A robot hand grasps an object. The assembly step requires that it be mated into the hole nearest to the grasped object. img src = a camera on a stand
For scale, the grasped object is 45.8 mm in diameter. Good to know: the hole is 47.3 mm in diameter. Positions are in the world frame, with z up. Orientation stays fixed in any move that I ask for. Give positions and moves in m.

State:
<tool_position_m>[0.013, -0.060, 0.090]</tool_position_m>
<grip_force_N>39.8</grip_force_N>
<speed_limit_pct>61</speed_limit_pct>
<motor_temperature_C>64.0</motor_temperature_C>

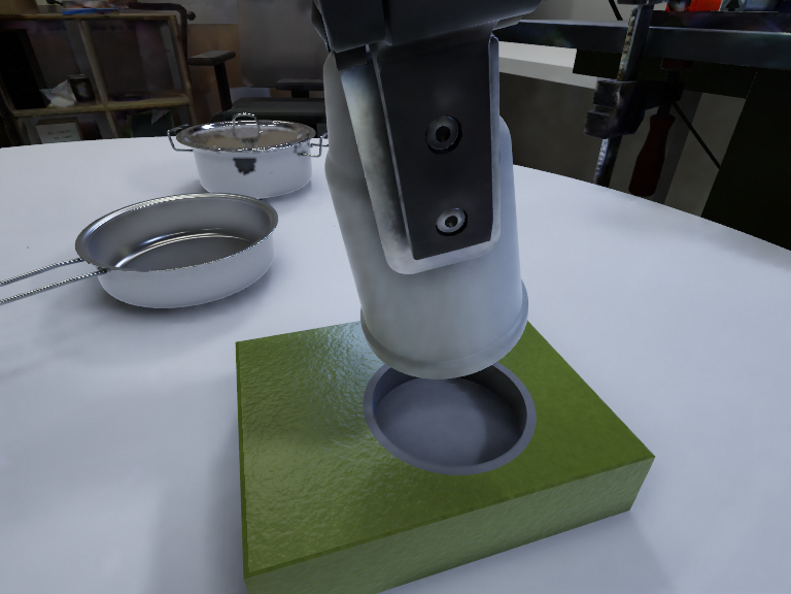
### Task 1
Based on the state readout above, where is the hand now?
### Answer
[0.013, -0.060, 0.090]
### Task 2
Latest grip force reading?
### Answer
39.8 N
